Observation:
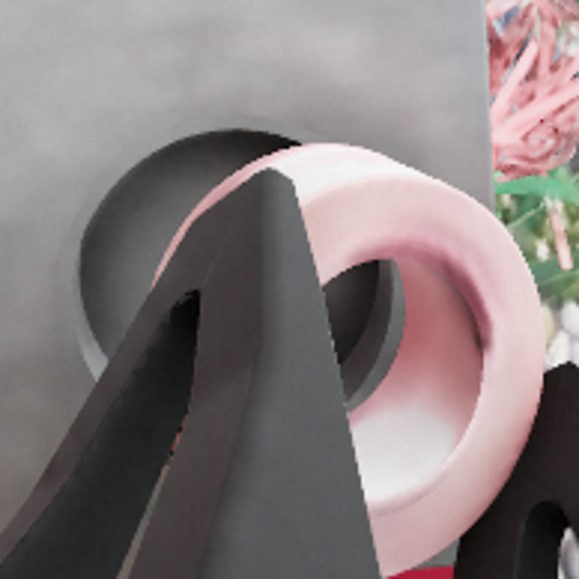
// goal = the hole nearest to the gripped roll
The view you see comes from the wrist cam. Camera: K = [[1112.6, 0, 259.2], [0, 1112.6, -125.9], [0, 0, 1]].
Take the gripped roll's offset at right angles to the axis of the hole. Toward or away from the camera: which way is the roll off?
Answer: Toward the camera

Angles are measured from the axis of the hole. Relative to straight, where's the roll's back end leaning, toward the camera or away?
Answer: It's leaning away from the camera.

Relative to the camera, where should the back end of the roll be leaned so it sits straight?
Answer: Toward the camera

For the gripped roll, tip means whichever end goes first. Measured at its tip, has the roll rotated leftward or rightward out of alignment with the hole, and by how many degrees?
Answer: Leftward, 17°

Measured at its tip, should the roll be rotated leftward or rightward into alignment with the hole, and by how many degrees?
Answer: Rightward, 17°

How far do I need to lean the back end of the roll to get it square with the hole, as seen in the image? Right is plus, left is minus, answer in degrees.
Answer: -17°

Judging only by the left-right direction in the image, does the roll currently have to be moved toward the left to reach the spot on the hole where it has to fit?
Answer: Yes
